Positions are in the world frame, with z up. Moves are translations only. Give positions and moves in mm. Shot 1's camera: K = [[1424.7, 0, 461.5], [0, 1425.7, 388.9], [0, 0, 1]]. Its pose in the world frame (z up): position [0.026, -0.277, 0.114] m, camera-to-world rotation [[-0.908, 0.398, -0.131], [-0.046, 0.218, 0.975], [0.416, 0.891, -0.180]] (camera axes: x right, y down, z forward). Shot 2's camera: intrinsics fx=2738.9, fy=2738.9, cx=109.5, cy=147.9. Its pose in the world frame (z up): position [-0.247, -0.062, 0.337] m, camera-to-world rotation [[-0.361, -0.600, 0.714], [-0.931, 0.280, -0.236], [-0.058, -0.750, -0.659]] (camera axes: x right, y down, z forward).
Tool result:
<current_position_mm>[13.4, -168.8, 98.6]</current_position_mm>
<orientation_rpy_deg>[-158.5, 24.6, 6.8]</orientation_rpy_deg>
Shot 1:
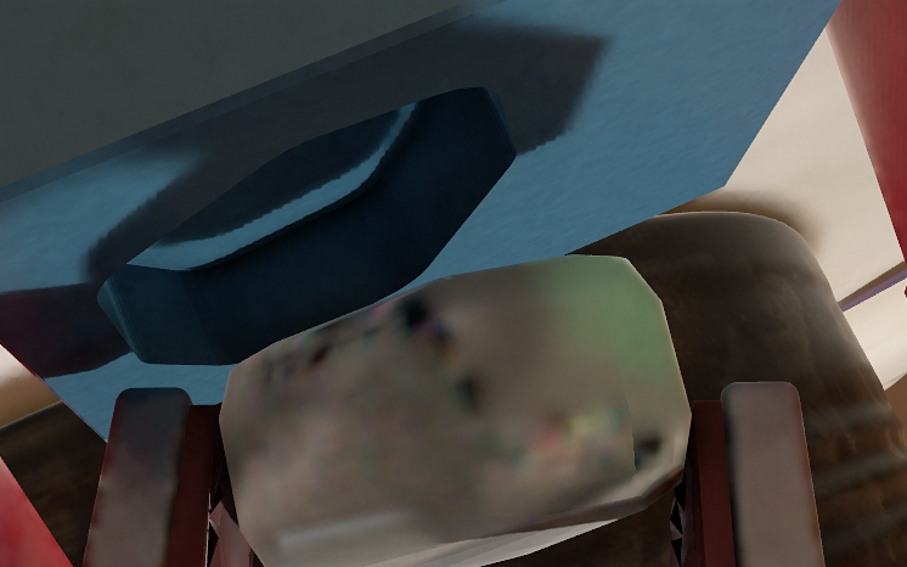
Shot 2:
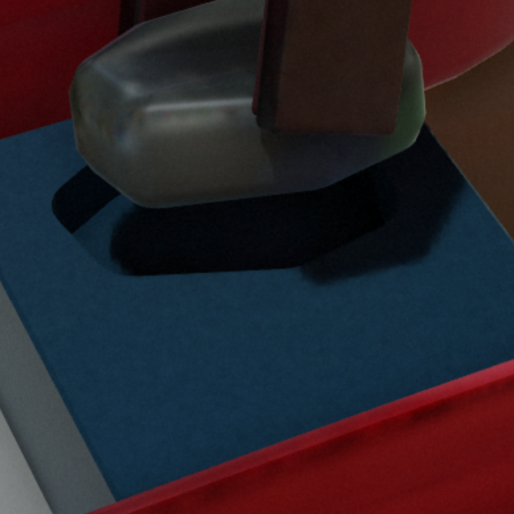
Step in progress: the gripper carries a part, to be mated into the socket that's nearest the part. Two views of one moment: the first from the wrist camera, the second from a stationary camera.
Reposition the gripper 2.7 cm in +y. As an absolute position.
[13.4, -141.8, 98.6]
